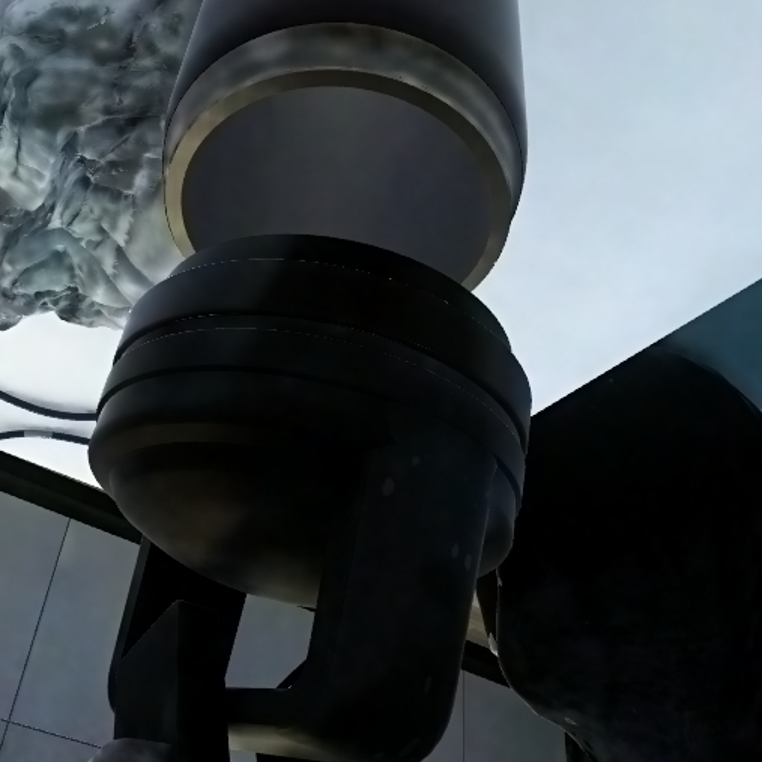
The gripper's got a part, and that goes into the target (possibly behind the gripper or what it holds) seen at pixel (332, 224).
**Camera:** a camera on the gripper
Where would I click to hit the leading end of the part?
(328, 349)
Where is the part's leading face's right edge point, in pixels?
(506, 384)
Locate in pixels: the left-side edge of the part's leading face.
(159, 316)
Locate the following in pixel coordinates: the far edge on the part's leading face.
(320, 425)
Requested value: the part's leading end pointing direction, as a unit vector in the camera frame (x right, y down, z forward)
[0.23, -0.87, 0.43]
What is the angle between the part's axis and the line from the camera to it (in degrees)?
59
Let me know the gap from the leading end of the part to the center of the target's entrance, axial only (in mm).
39
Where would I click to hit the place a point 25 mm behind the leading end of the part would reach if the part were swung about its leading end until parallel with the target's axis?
(316, 456)
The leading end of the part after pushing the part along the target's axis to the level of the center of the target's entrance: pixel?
(344, 214)
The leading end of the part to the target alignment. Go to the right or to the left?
left
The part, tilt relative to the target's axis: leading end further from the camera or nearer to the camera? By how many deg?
9 degrees nearer
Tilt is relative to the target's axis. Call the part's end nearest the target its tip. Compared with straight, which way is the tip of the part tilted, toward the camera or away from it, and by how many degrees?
Toward the camera, 9°
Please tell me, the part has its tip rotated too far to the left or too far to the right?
Too far to the right.
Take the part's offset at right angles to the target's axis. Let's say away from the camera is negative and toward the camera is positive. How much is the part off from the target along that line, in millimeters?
+3 mm
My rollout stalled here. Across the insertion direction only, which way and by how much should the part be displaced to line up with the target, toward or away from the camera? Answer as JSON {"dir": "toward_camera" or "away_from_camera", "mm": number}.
{"dir": "away_from_camera", "mm": 3}
